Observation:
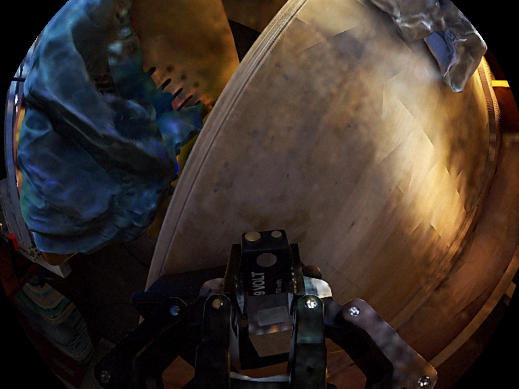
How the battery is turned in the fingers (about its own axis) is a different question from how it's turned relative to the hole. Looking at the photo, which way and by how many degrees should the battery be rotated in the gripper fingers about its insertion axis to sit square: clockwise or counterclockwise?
clockwise, 7°

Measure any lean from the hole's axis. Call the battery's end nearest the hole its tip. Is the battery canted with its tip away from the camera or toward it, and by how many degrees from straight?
Tip away from the camera, 9°

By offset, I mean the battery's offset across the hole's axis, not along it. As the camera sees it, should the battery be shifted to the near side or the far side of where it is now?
the far side

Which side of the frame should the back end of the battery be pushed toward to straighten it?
Left
